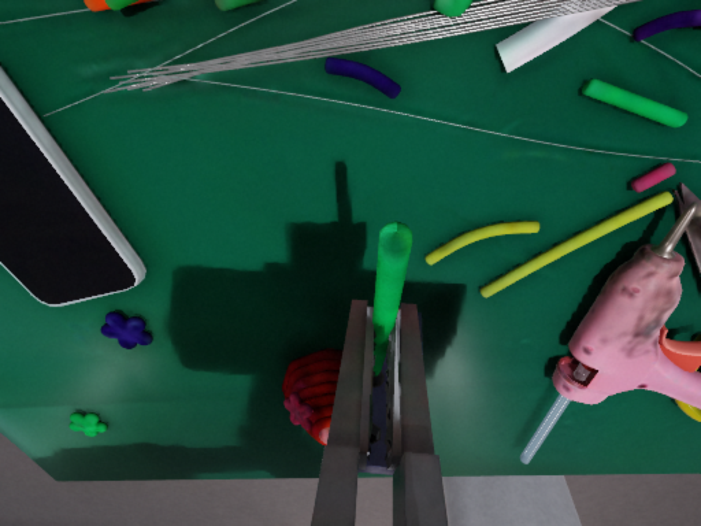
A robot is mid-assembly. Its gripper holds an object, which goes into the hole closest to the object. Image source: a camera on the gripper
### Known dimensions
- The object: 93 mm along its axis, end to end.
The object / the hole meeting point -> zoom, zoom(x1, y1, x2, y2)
zoom(300, 330, 440, 470)
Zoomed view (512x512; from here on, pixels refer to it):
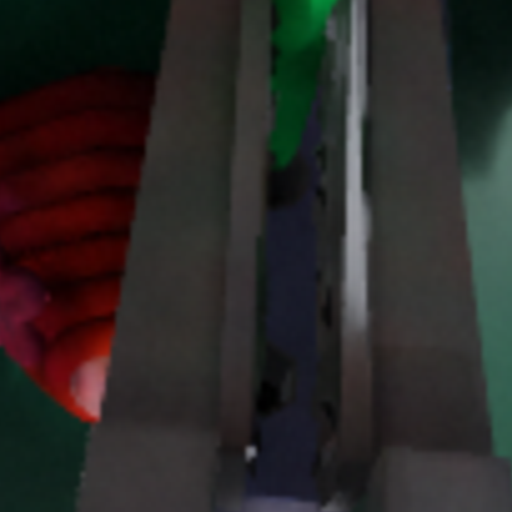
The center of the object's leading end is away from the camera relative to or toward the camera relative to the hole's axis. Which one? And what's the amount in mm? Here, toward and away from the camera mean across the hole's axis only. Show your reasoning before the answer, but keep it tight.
Leading end at (266,146), hole at (273,175)
Gap along the axis ≈ 29.3 mm
Pushed straight in, it lands at (251,218)
Its miss has a component of 47.1 px toward the camera
Scale that way ≈ 8.09 px/mm
Offset = 47.1 / 8.09 = 5.8 mm
So: toward, 5.8 mm
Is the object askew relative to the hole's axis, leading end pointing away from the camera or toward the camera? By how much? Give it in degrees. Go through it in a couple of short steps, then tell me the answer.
If it were straight, the object would be seen about 17° from end-on
It's seen about 15° from end-on
Its back end leans 17 - 15 = 2° toward the camera, so its leading end points away from the camera
So: away, 2 deg
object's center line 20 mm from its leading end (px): (276,88)
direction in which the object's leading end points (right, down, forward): [0.00, 0.51, 0.86]
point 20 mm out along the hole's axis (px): (285,124)
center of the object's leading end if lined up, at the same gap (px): (291,97)
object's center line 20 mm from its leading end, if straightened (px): (279,81)
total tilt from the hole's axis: 2 deg
